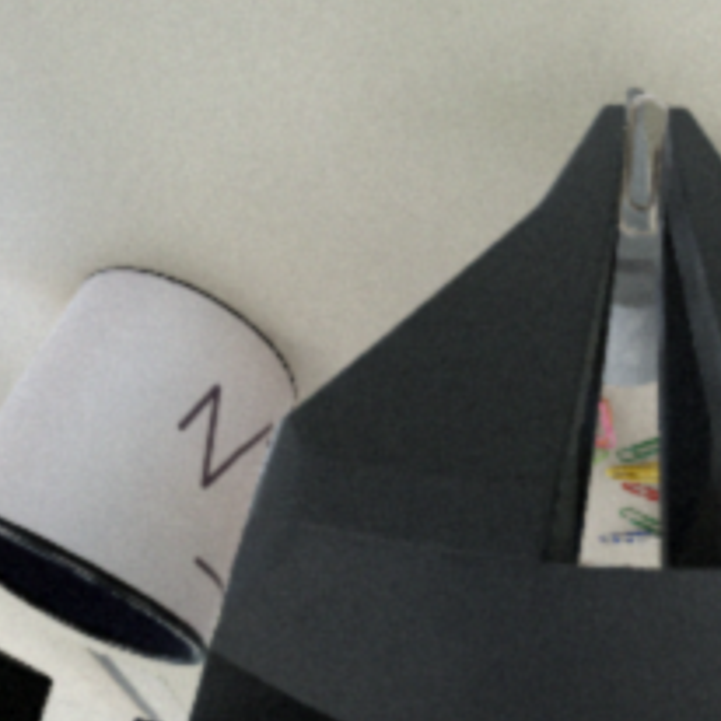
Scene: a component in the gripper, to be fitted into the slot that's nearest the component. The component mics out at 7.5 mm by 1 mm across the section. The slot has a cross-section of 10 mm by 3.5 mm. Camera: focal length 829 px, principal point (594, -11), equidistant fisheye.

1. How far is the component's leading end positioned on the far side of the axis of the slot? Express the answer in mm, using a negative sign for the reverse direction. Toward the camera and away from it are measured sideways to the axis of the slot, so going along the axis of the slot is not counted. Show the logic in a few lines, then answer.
Leading end at (636, 236), slot at (632, 266)
Gap along the axis ≈ 7.5 mm
Pushed straight in, it lands at (634, 269)
Its miss has a component of 3.3 px to the near side
Scale that way ≈ 4.28 px/mm
Offset = 3.3 / 4.28 = 0.8 mm
So: -0.8

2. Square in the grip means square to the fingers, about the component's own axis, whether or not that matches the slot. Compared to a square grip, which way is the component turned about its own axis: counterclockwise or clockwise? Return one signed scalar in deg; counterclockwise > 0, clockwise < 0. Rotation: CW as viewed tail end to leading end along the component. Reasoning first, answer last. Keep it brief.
Across its leading end, its midline runs from (618, 232) to (654, 241)
Square in the fingers, that would run from (617, 235) to (655, 237)
So it's rolled about 16° clockwise
So: -16

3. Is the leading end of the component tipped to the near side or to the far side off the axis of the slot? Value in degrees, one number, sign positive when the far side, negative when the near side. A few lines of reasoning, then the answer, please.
If it were straight, the component would be seen about 47° from end-on
It's seen about 47° from end-on
Its tail end leans 47 - 47 = 0°
So: 0

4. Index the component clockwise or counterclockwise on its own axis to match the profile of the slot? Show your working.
Across its leading end, its midline runs from (618, 232) to (654, 241)
Matched to the slot, that would run from (617, 235) to (655, 237)
So it's rolled about 16° clockwise
So: Counterclockwise
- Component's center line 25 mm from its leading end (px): (646, 107)
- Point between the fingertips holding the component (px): (643, 137)
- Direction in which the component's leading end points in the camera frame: [-0.03, 0.89, 0.45]
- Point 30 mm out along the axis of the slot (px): (642, 117)
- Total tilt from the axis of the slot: 1°
